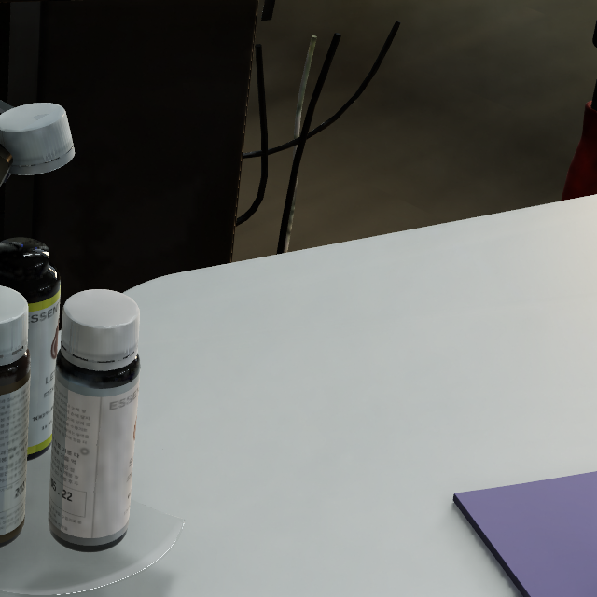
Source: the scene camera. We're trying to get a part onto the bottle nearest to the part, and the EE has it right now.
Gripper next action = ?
Swing the part's back end 13° right and 4° to the near side, pivoting on its lower end. Move the part 3.9 mm left and 8.4 mm to the near side. Then push it straight on.
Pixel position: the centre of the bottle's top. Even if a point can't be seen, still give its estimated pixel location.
(21, 250)
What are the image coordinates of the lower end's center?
(38, 159)
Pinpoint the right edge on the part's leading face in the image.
(75, 153)
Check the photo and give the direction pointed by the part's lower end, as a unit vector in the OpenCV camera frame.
[0.13, 0.87, 0.47]
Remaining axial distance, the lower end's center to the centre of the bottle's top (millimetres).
26.1 mm
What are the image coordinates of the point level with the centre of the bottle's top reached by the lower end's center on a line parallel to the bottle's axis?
(35, 237)
